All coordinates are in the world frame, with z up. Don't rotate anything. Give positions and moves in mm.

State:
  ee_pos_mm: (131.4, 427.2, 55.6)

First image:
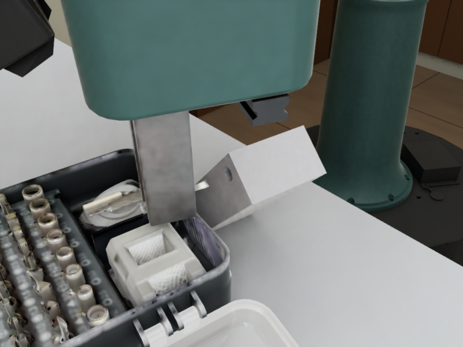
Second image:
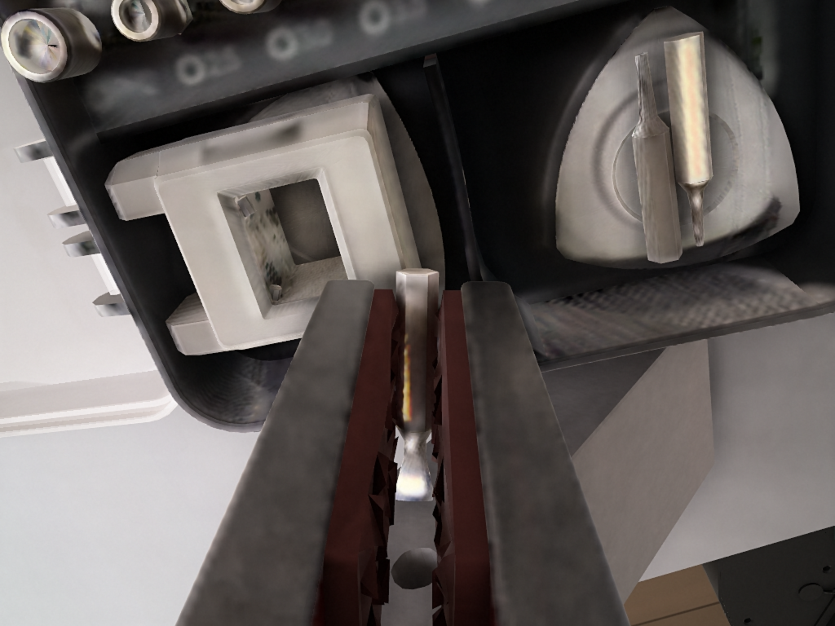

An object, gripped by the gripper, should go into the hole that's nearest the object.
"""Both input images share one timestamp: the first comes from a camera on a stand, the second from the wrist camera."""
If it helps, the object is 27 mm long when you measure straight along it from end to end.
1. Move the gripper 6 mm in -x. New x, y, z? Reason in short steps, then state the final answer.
Now at (131.4, 427.2, 55.6)
Move by (-6.0, 0.0, 0.0)
x: 131.4 - 6.0 = 125.4
y: 427.2 + 0.0 = 427.2
z: 55.6 + 0.0 = 55.6
So: (125.4, 427.2, 55.6)
